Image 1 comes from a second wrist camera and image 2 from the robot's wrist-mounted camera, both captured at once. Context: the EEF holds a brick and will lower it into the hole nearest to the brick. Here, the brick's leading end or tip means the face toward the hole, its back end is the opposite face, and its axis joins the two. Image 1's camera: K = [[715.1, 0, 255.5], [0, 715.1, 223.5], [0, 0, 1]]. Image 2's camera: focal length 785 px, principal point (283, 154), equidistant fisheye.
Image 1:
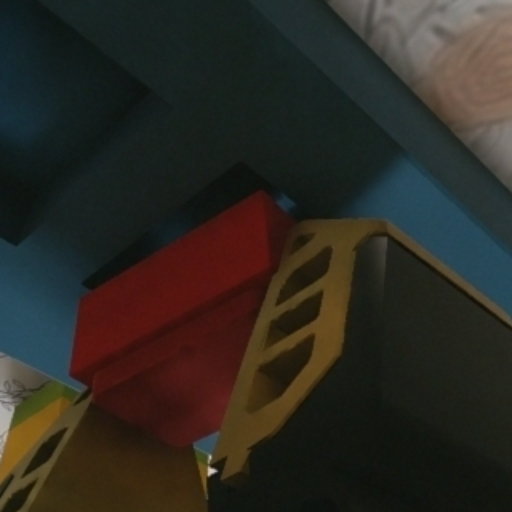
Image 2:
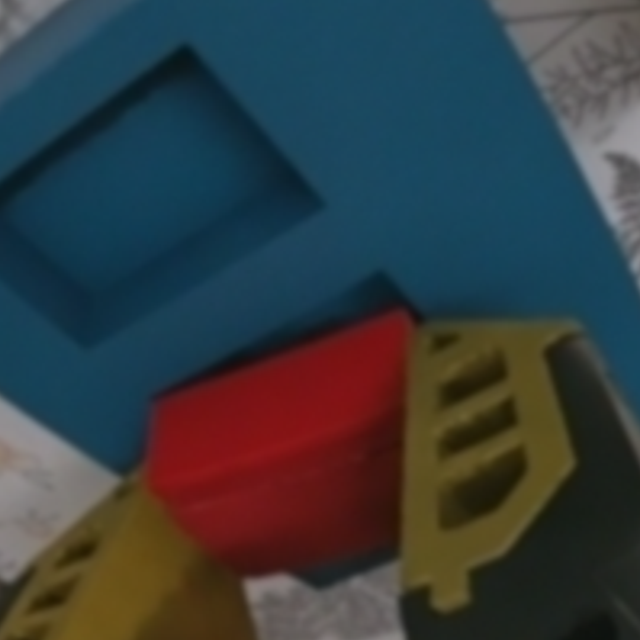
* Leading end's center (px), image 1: (215, 286)
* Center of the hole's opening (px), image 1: (214, 268)
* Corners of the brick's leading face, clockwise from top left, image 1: (78, 298), (261, 188), (351, 274), (178, 363)
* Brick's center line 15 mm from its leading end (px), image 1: (216, 345)
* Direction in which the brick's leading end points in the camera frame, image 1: [-0.07, -0.70, 0.71]
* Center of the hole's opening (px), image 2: (312, 387)
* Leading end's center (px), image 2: (313, 410)
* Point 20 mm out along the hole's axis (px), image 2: (326, 475)
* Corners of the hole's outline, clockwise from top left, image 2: (147, 398), (382, 268), (470, 370), (257, 476)
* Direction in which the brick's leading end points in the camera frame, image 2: [-0.02, -0.52, 0.85]
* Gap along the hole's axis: 5.4 mm
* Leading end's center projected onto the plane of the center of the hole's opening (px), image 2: (309, 388)
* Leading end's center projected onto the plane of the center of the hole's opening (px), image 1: (216, 267)
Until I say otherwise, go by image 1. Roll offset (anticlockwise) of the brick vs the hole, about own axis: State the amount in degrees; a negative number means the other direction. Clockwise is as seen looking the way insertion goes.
-8
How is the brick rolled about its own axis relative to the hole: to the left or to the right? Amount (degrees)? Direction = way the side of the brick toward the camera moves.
8° right
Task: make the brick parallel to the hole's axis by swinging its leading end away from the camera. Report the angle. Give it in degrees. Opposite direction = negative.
0
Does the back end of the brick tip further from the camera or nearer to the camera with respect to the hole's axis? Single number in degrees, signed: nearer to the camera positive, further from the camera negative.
0
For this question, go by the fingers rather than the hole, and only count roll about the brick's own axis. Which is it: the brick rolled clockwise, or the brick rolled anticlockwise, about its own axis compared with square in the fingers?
Clockwise
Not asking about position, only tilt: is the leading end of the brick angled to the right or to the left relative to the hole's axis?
Left
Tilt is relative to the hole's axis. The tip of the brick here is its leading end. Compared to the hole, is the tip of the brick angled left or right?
Left.
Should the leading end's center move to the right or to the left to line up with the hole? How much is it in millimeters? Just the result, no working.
0.4 mm left
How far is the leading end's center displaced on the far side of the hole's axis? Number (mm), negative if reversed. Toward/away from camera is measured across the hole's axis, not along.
-0.3
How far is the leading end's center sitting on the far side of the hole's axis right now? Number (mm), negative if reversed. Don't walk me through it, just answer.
-0.3
